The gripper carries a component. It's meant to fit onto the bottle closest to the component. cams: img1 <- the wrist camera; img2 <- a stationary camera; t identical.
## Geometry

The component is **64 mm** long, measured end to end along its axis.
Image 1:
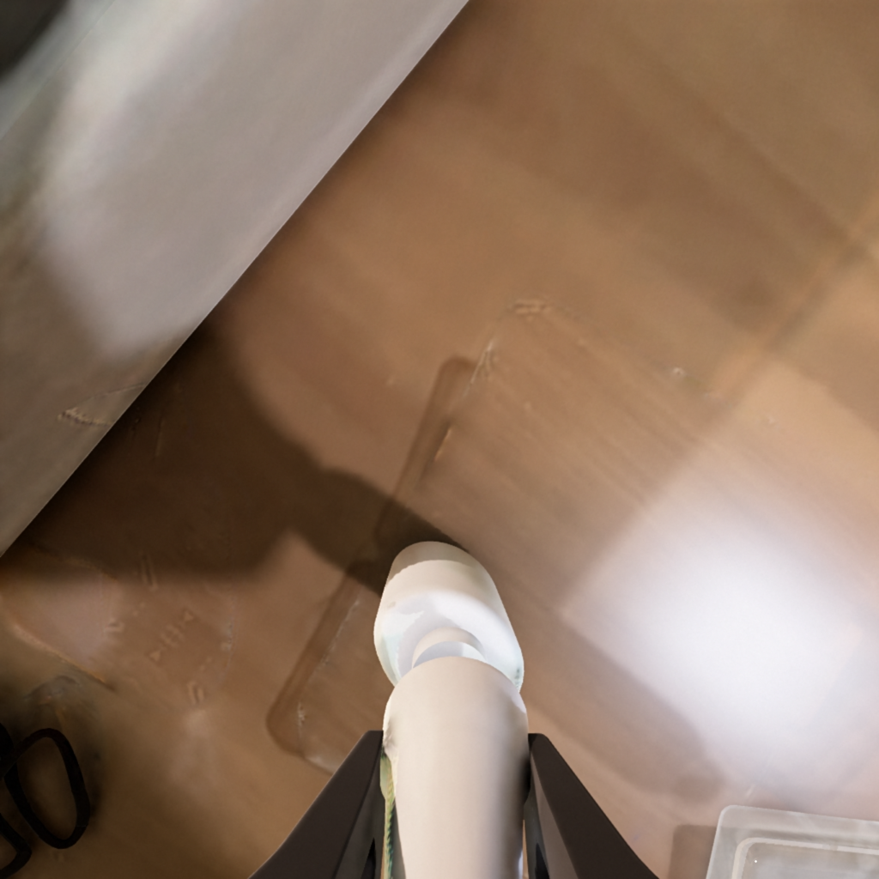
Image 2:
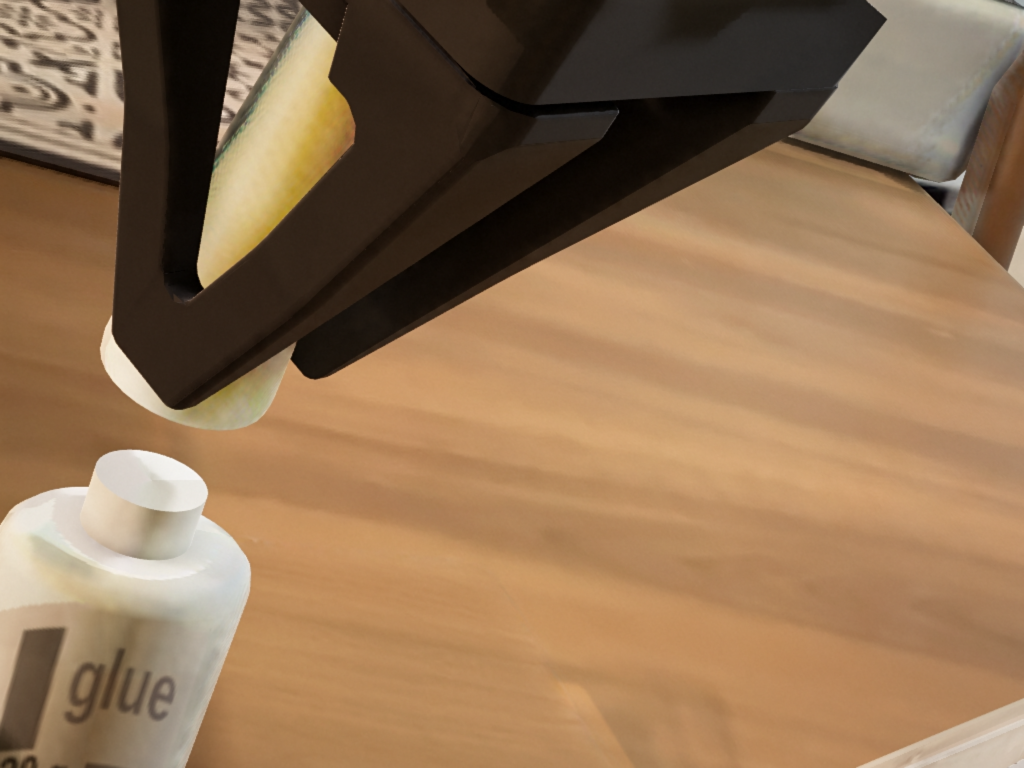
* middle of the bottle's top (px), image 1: [450, 679]
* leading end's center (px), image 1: [456, 716]
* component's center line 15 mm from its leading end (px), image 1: [454, 782]
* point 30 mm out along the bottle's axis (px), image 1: [456, 765]
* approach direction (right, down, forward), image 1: [-0.01, -0.04, 1.00]
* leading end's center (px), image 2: [185, 374]
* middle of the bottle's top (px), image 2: [152, 480]
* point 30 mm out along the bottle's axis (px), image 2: [215, 287]
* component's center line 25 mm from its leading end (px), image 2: [253, 225]
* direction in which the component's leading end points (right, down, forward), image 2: [-0.43, 0.75, 0.50]
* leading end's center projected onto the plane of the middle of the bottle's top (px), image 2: [151, 477]
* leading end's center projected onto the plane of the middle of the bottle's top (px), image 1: [453, 676]
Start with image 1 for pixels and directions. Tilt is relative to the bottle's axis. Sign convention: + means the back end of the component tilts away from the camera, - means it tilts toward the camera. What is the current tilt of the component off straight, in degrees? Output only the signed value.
+9.5
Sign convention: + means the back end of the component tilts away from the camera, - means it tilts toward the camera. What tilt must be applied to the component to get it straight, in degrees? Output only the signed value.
-9.5
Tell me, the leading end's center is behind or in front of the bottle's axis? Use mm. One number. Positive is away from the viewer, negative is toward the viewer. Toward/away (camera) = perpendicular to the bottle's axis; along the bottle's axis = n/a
-0.6
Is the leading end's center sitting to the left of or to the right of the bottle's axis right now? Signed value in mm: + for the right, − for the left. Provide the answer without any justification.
0.5
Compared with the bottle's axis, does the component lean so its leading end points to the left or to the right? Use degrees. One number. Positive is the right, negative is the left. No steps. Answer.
4.0
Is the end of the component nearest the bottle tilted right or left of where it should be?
right
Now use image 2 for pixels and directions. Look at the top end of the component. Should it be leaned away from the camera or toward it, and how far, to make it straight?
Away from the camera, 8.8 degrees
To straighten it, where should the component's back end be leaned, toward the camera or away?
It should be leaned away from the camera.
